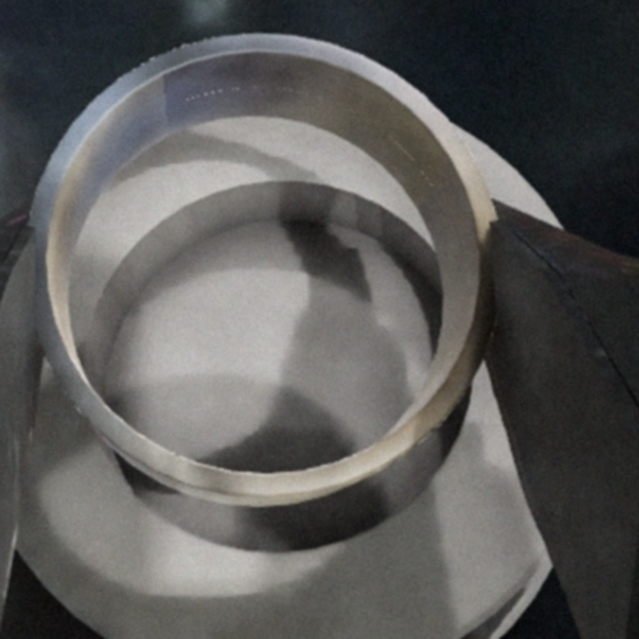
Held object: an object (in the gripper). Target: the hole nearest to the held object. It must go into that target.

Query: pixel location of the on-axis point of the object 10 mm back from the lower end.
(257, 275)
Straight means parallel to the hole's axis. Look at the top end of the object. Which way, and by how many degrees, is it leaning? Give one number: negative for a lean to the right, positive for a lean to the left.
-5.3°
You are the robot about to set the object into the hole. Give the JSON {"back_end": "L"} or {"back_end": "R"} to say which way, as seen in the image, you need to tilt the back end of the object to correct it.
{"back_end": "L"}
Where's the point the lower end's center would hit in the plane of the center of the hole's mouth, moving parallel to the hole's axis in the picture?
(272, 351)
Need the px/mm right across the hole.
8.5
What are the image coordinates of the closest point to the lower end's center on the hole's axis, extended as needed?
(255, 298)
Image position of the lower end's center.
(254, 294)
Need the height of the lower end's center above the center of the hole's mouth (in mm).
18.3
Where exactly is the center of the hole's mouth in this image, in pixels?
(273, 355)
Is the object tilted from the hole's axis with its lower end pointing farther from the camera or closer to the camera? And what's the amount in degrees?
12.9 deg farther
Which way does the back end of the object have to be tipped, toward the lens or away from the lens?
Away from the lens
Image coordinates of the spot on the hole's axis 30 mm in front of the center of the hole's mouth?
(240, 255)
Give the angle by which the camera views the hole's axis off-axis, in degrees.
20.0
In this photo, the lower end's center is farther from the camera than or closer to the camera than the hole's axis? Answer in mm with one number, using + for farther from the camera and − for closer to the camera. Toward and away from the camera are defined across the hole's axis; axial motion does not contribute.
0.5
